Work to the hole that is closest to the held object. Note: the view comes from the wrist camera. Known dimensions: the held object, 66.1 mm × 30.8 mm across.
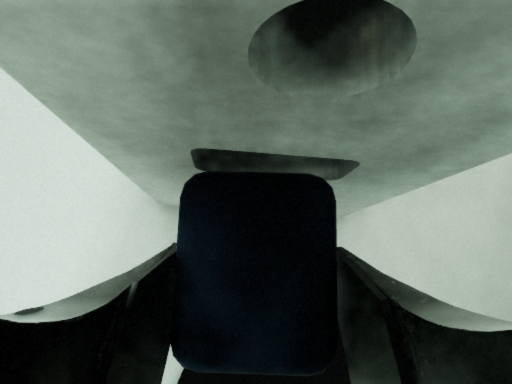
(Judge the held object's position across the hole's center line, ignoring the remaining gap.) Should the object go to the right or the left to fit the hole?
It should go to the right.
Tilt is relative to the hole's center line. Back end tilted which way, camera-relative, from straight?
Away from the camera.
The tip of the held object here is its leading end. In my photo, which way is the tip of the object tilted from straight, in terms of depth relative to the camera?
Toward the camera
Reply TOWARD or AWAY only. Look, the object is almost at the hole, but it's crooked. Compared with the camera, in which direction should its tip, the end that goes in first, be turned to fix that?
AWAY
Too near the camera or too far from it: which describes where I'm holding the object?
Too far from it.
